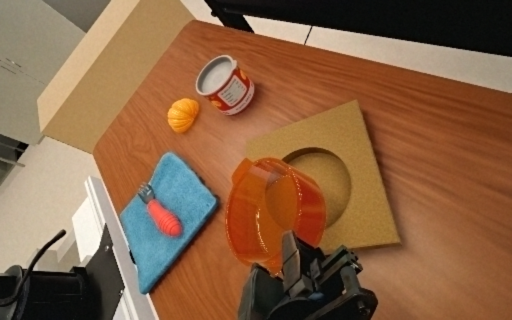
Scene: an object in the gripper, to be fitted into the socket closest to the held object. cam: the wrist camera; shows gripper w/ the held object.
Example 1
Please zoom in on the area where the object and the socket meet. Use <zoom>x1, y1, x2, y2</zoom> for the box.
<zoom>140, 40, 420, 320</zoom>
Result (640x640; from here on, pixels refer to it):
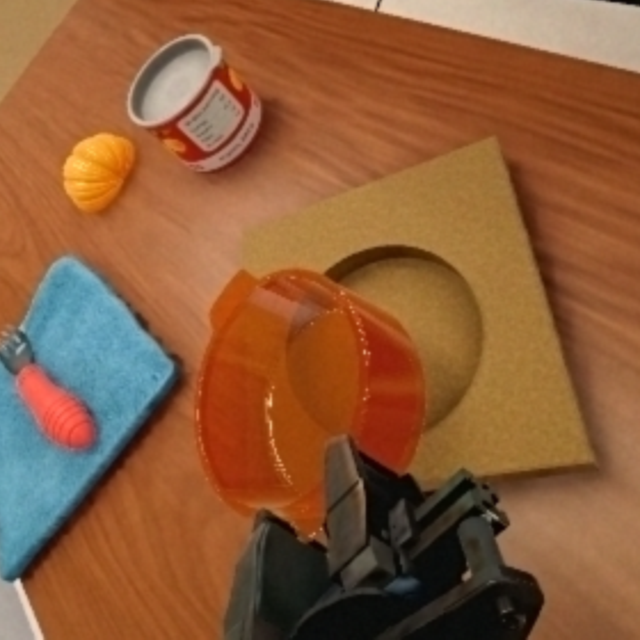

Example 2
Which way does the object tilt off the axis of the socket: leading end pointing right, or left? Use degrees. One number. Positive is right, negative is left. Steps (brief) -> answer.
Leading end at (338, 402)
30 mm back along its center line: (283, 390)
If it were straight, that would be at (301, 383)
The difference has a component of 19.8 px left
At about 2.49 px/mm, that's 19.8 / 2.49 = 8.0 mm
Its back end leans asin(8.0 / 30) = 15° that way, so its leading end points right
Answer: 15

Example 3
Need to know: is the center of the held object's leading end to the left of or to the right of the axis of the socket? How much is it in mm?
12.7 mm left

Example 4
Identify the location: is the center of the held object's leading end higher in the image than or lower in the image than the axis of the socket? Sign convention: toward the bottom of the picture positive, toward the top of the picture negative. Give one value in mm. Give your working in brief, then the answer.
Leading end at (338, 402), socket at (375, 338)
Gap along the axis ≈ 13.1 mm
Pushed straight in, it lands at (352, 410)
Its miss has a component of 66.4 px toward the bottom of the picture
Scale that way ≈ 2.34 px/mm
Offset = 66.4 / 2.34 = 28.4 mm
Answer: 28.4
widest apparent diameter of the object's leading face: 212 px
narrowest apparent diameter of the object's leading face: 159 px
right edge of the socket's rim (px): (481, 317)
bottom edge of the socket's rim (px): (385, 444)
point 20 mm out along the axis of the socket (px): (356, 323)
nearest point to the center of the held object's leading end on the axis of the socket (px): (363, 328)
